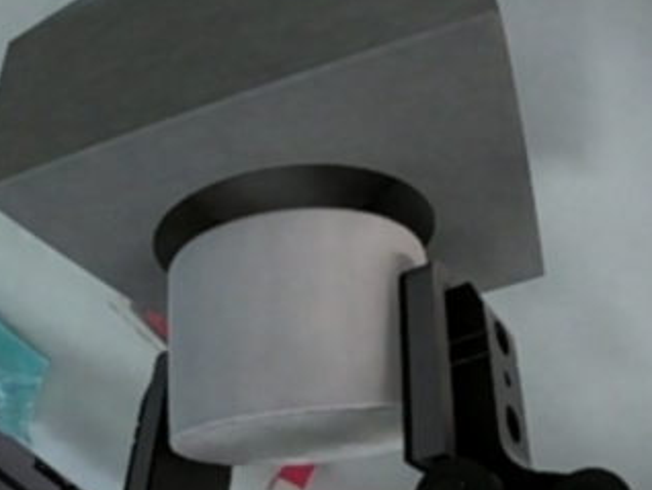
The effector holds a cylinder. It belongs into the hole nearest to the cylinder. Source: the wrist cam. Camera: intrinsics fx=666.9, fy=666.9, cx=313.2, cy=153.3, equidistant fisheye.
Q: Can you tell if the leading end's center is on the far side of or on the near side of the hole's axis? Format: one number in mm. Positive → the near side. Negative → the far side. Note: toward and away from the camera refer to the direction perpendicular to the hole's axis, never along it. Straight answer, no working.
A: -5
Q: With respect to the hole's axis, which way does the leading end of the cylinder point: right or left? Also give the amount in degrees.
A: Right, 1 deg
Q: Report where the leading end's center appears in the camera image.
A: [297, 270]
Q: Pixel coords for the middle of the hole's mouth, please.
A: [295, 246]
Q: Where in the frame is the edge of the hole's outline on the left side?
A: [156, 259]
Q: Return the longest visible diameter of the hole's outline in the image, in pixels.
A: 283 px
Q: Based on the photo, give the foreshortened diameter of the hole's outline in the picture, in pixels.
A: 138 px
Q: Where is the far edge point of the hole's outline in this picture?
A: [301, 302]
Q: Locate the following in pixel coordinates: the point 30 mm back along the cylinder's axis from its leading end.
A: [310, 408]
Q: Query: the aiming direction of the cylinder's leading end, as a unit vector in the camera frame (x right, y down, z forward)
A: [-0.09, -0.81, 0.58]
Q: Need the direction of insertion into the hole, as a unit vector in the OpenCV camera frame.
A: [-0.11, -0.80, 0.59]
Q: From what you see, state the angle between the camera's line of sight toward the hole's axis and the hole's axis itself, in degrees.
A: 62 deg
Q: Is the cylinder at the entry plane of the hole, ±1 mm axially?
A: No
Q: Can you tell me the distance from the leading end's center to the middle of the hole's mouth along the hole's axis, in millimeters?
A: 3 mm
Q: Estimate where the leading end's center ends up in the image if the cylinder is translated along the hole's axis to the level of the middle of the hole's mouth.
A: [295, 257]
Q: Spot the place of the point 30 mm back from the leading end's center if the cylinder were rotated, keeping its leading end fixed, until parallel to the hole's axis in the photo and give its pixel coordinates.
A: [311, 408]
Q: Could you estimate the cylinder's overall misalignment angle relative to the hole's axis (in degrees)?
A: 1 deg
